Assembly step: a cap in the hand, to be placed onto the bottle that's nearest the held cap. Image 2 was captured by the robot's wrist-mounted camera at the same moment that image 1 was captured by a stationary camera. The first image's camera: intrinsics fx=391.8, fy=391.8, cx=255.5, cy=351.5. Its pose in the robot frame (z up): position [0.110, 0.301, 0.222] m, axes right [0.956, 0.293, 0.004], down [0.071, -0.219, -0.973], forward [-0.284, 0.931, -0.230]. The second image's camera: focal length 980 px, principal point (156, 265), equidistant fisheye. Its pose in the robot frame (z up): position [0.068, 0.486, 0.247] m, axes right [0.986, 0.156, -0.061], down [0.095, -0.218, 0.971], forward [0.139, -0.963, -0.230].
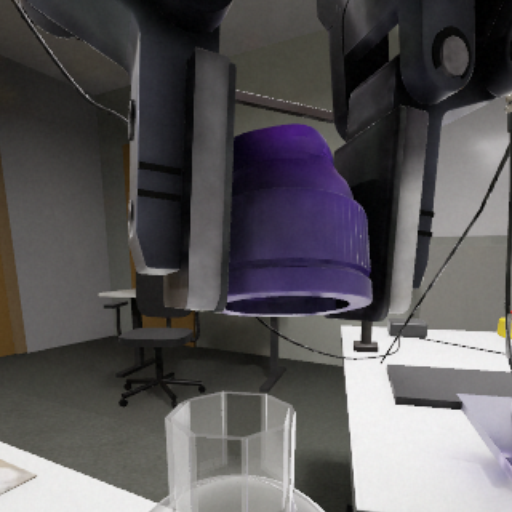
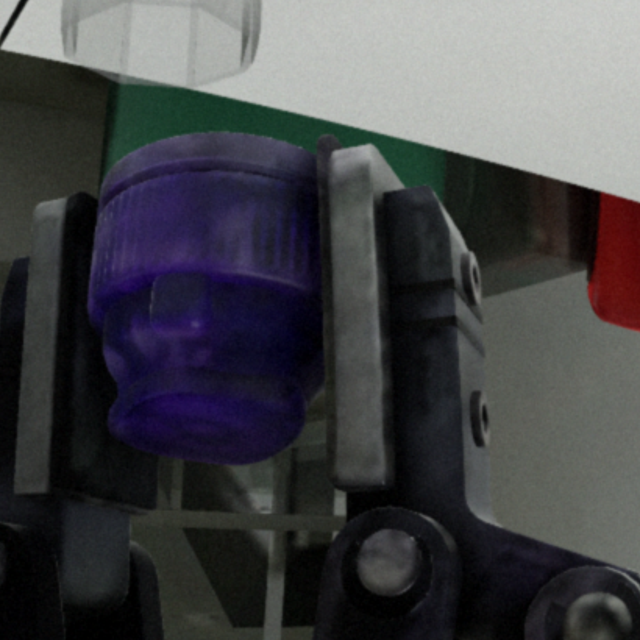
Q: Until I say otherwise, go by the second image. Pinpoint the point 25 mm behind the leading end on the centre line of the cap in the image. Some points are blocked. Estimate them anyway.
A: (215, 403)

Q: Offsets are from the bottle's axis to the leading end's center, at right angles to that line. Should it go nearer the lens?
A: No

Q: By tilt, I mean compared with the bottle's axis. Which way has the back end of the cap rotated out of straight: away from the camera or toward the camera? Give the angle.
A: Toward the camera, 14.6°

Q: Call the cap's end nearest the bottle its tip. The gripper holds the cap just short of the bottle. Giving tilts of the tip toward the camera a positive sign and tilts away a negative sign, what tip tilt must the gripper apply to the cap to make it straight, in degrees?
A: +14.6°

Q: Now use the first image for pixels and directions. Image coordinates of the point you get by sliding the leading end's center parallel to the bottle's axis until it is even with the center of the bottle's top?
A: (282, 412)

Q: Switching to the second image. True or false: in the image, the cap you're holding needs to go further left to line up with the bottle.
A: True

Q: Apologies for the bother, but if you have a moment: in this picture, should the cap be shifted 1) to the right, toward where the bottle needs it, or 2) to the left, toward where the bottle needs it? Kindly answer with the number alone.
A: 2

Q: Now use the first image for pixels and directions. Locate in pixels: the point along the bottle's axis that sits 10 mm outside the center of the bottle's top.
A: (231, 364)

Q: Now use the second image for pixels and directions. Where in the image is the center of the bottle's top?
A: (157, 47)

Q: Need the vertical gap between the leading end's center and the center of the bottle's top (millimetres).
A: 22 mm

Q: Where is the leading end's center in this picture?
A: (232, 209)

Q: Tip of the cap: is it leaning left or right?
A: Right.

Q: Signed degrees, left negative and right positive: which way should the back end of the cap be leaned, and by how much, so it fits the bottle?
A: +2.6°

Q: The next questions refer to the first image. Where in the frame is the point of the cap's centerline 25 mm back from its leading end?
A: (283, 178)

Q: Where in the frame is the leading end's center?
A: (284, 307)

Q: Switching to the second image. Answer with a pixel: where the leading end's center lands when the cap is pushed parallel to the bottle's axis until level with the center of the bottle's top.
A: (238, 48)

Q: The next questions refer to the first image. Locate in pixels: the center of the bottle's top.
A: (231, 411)

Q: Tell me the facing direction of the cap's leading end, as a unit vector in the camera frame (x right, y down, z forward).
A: [0.01, 1.00, -0.03]

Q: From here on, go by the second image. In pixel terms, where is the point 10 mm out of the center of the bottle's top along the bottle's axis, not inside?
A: (152, 118)
